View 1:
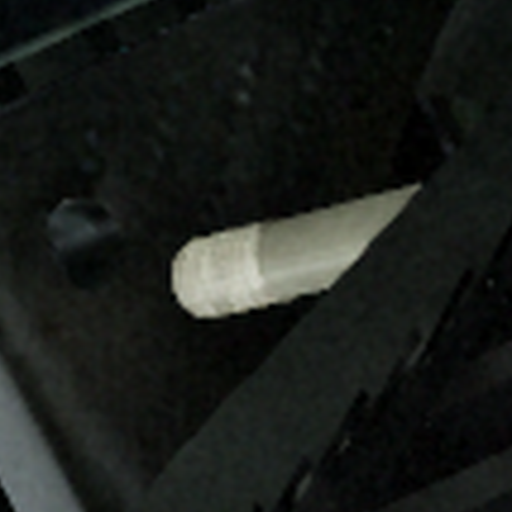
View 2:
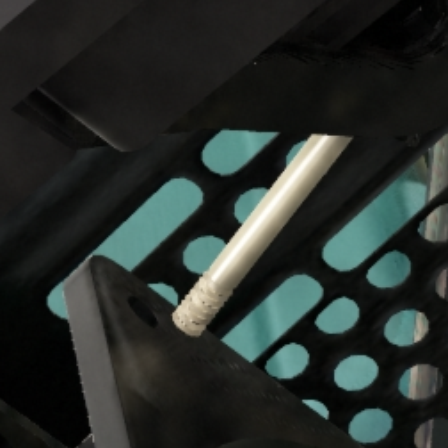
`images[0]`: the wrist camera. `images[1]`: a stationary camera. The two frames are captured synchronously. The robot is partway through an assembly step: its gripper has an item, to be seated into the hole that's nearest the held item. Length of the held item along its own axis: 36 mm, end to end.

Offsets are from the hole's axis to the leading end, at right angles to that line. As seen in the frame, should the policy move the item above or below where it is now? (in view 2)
Above
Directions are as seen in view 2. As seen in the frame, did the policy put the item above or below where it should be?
Below
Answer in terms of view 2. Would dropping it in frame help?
No
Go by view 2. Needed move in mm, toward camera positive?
-2.0 mm
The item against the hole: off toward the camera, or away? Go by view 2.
toward the camera
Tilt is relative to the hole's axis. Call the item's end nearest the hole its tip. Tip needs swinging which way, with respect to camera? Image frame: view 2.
Toward the camera.
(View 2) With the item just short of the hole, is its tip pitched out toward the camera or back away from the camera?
Back away from the camera
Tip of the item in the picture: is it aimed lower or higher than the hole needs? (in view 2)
lower
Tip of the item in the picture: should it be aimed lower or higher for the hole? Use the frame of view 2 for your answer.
higher
